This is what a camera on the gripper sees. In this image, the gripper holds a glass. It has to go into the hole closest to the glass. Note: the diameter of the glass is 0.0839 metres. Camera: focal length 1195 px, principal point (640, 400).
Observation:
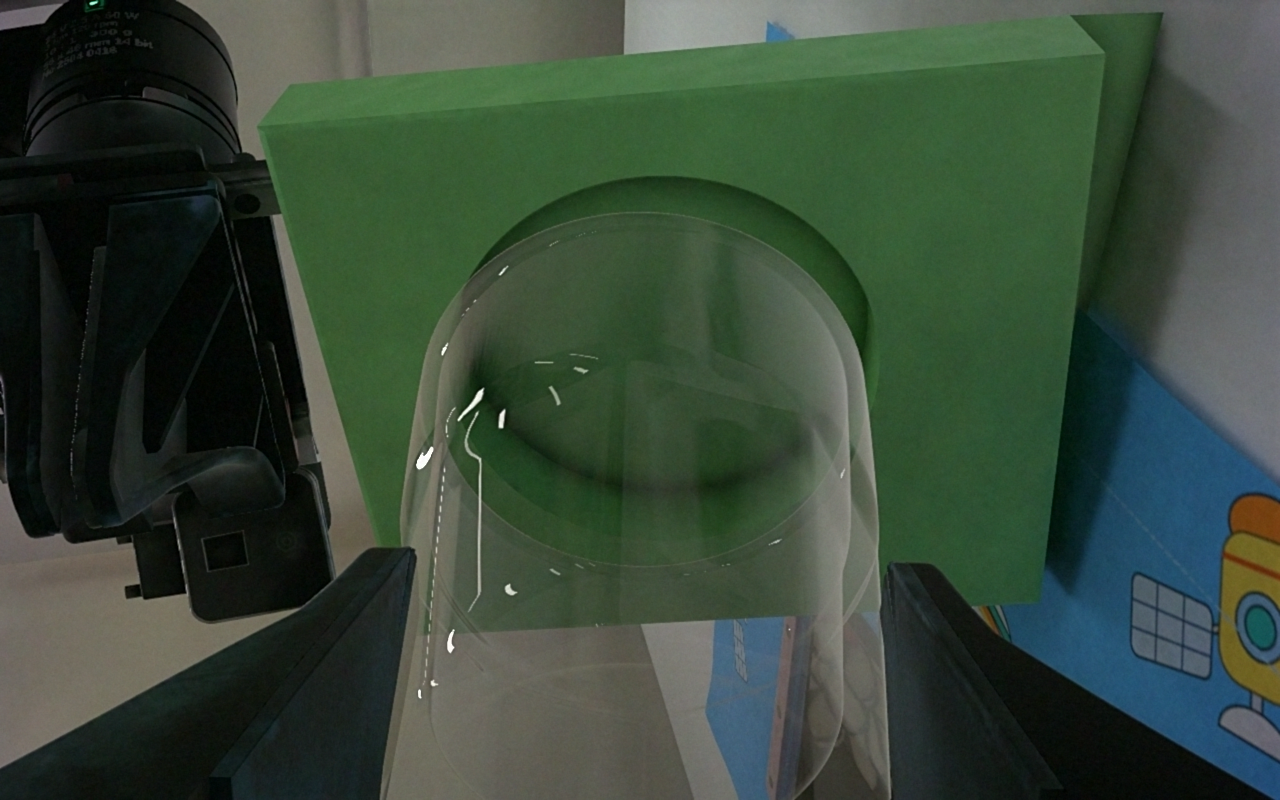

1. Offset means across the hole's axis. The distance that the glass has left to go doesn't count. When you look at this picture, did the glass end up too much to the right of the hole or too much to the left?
left
